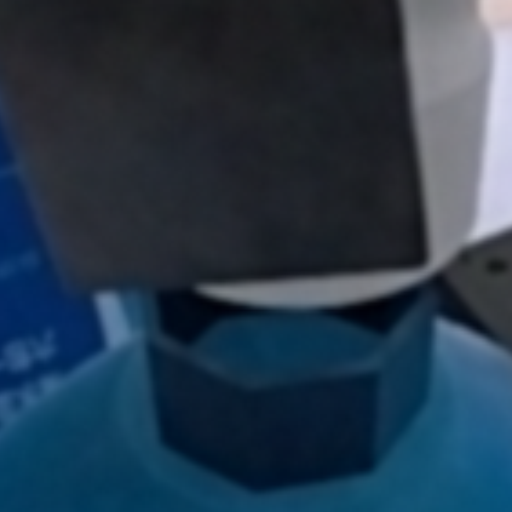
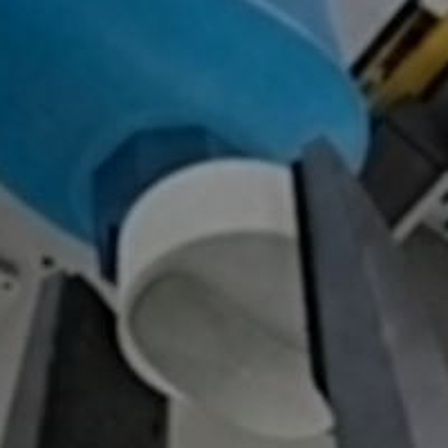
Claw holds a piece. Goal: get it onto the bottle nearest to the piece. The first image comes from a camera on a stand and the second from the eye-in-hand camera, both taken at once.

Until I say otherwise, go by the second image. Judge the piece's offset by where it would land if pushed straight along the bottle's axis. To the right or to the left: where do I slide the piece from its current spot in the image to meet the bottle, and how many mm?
To the left, 7.2 mm
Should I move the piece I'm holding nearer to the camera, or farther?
I should move it farther.
